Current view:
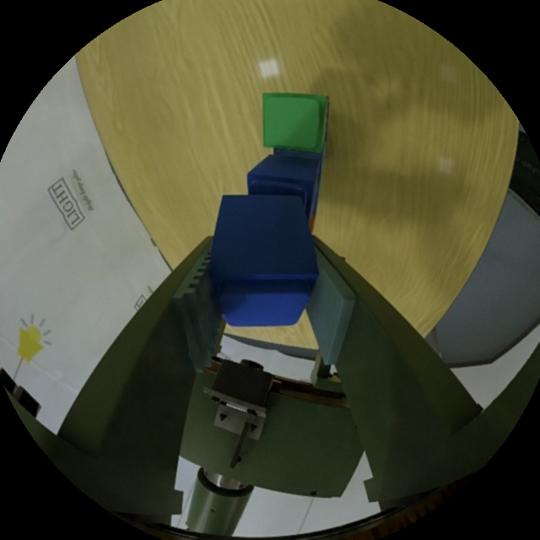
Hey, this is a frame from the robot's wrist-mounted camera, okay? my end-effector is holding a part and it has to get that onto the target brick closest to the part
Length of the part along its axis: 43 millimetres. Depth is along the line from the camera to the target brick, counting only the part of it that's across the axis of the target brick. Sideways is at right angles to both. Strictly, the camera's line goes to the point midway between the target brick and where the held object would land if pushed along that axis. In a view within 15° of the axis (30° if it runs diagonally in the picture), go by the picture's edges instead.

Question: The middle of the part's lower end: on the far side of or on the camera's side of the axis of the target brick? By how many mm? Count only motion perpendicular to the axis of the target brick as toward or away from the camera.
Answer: far side, 3.8 mm
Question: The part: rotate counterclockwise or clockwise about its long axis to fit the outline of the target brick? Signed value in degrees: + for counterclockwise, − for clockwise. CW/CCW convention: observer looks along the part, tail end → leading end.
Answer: +4
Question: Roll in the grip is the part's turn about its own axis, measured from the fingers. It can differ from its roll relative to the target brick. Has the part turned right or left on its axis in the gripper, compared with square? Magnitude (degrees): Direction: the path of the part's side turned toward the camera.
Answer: right, 1°
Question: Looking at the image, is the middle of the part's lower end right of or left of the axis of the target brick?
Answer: left
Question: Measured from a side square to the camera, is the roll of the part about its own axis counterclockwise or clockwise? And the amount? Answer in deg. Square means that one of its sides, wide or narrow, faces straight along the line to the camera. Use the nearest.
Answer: clockwise, 3°
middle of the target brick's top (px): (275, 210)
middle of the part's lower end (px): (260, 223)
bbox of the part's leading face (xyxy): [222, 194, 301, 247]
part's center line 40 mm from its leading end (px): (263, 304)
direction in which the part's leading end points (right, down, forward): [-0.05, -0.82, 0.58]
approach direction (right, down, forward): [0.28, -0.71, 0.64]
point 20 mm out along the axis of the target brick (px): (263, 235)
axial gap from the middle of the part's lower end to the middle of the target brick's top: 9.5 mm
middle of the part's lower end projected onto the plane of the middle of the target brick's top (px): (266, 213)
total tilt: 20°
